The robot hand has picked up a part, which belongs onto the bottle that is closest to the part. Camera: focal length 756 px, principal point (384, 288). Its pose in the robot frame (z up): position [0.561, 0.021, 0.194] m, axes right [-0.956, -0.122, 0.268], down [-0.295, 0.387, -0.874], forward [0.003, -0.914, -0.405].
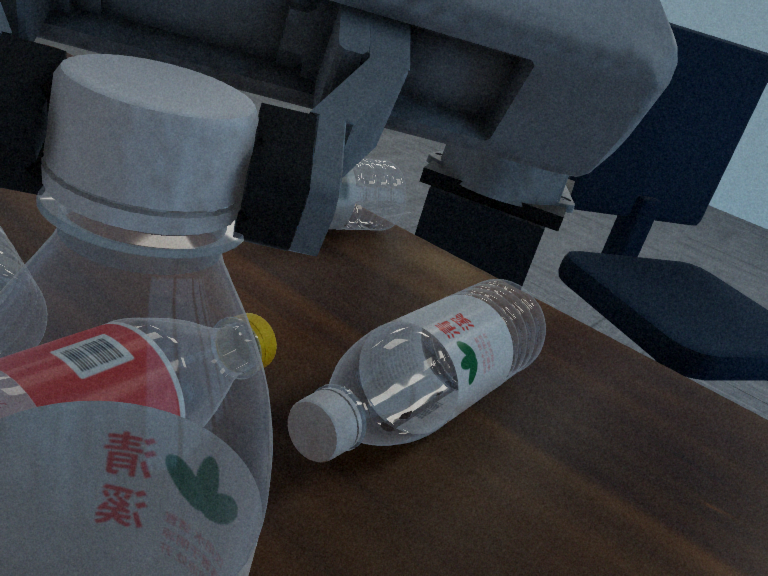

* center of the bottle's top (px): (148, 201)
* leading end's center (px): (144, 192)
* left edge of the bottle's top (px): (39, 182)
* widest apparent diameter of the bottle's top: 212 px
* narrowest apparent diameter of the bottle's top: 75 px
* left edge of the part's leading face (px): (41, 173)
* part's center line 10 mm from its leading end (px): (154, 134)
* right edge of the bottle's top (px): (248, 219)
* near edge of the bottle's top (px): (142, 243)
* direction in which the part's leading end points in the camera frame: [-0.28, 0.87, 0.42]
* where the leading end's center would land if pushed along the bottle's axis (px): (143, 200)
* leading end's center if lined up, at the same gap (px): (149, 194)
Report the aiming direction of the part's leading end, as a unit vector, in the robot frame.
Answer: [0.01, -0.01, -1.00]
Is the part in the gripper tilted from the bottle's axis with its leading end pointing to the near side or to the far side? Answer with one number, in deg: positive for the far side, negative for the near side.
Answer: 1
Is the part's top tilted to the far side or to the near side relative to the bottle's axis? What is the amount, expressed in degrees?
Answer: 1° to the near side
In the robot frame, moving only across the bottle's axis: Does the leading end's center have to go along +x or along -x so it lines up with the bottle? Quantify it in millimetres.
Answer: 0.8 mm -x
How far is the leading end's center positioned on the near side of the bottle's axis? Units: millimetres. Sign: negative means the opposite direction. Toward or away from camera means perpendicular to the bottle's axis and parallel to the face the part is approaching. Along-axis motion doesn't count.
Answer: -0.4
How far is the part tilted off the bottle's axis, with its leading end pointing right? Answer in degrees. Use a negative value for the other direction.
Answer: 0
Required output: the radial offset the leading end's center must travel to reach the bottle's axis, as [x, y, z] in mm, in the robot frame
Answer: [-0.8, 0.1, 0.0]
